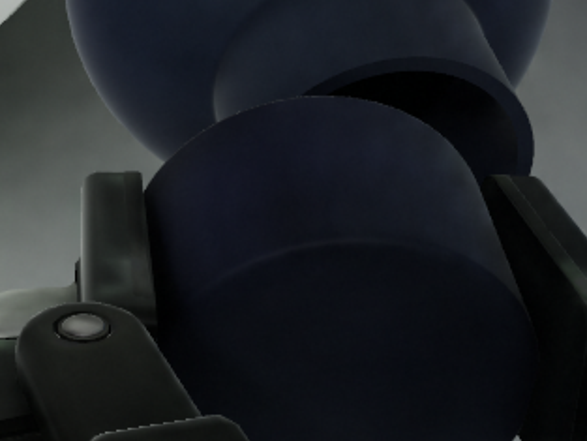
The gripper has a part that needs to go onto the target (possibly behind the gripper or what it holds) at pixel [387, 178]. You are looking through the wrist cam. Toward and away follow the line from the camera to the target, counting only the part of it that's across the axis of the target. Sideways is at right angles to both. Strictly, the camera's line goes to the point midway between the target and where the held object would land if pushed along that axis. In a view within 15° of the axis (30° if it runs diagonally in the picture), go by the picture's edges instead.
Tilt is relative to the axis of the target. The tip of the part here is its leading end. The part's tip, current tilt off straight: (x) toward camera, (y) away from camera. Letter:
y
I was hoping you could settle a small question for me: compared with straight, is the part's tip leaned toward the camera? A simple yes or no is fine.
No
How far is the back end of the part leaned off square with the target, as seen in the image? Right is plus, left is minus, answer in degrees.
-3°
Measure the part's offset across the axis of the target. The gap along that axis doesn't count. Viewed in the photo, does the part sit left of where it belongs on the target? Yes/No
Yes
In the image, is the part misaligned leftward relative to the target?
Yes
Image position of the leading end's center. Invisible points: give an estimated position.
(304, 240)
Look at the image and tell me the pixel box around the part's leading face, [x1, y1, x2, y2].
[128, 92, 483, 368]
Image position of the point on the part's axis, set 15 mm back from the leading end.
(322, 324)
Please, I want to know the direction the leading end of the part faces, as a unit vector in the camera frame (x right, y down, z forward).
[0.00, -0.56, 0.83]
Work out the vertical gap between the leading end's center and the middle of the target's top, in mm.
7.0
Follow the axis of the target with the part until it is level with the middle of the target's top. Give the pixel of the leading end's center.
(292, 202)
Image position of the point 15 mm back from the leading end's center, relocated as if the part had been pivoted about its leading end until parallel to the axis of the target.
(331, 331)
